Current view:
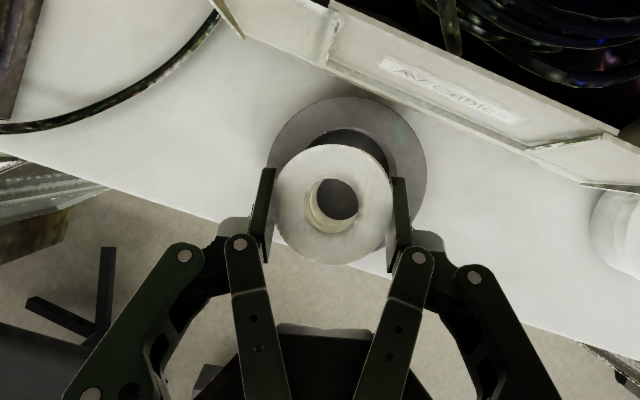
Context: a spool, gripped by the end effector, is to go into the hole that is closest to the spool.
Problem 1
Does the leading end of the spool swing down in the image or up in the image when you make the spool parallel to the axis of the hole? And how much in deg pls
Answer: 0°
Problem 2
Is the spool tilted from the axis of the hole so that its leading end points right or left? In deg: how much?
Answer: right, 12°
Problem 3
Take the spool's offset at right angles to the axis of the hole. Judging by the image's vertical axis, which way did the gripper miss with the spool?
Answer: Down
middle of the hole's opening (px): x=347, y=178
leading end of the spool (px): x=339, y=197
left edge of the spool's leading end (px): x=289, y=196
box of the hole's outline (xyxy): [296, 127, 397, 228]
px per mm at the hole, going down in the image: 2.0
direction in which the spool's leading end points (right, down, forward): [0.16, -0.12, 0.98]
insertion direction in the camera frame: [-0.05, -0.13, 0.99]
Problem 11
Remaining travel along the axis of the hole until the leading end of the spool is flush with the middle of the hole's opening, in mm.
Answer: Hard to tell when looking along the axis: roughly 0 to 15 mm. A look from the side would help.
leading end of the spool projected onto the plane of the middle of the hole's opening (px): x=337, y=195
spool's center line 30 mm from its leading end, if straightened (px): x=346, y=205
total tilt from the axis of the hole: 12°
